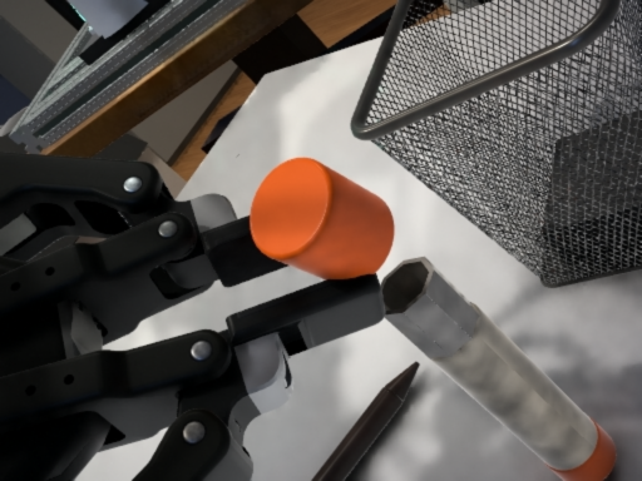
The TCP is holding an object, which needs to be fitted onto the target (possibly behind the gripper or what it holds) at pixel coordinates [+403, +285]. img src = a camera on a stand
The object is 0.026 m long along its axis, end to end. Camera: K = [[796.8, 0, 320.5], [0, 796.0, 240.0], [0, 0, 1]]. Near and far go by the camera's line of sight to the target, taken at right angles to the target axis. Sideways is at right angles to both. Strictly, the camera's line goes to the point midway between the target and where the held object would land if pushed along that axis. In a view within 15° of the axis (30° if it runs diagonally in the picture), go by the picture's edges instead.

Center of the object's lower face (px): (354, 239)
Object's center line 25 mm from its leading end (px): (292, 208)
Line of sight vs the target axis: 56°
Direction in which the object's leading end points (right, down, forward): [0.60, 0.28, 0.75]
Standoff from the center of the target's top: 20 mm
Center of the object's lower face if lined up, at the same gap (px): (355, 239)
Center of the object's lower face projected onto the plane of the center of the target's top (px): (403, 285)
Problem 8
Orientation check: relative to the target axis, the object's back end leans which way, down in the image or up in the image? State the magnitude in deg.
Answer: Down, 11°
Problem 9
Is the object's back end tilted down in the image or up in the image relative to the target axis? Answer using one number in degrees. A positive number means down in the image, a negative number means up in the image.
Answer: +11
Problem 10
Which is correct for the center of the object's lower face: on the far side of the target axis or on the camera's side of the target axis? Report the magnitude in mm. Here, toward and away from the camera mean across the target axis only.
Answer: 0 mm
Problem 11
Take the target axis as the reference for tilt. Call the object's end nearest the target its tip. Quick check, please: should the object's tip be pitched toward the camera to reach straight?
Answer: Yes
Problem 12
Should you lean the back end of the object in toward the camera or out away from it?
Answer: away
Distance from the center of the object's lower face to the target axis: 0 mm
